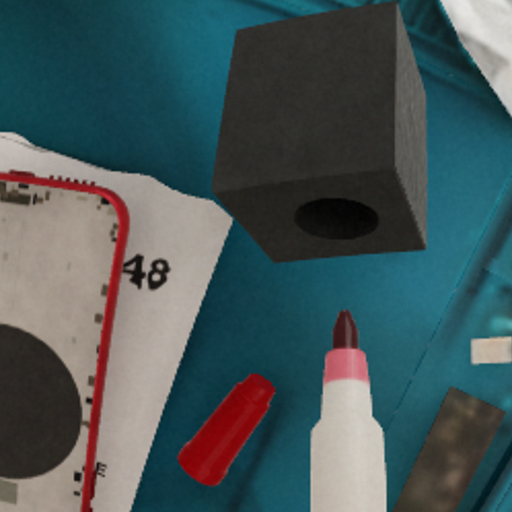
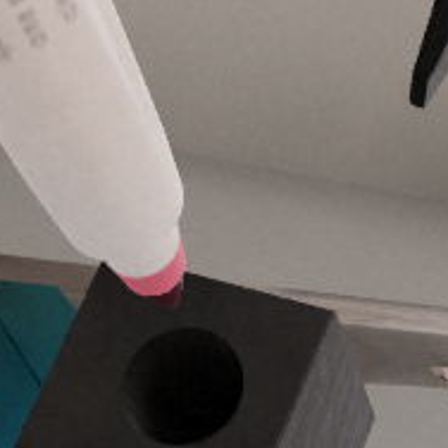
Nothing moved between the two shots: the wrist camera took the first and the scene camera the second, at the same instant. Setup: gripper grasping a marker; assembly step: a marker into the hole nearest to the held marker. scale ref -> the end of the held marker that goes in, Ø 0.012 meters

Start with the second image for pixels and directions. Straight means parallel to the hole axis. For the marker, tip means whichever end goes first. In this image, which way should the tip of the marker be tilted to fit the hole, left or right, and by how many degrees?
Right, 4.0 degrees

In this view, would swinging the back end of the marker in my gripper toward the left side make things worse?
No

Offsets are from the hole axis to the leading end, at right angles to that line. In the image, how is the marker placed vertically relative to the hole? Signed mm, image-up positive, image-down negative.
+2 mm

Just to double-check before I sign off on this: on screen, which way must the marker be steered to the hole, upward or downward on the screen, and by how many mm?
Downward, 2 mm

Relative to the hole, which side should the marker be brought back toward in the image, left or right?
Left

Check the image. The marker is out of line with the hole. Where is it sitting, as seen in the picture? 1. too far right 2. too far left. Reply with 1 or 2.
1

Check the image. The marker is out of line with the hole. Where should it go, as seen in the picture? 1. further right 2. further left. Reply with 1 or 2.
2
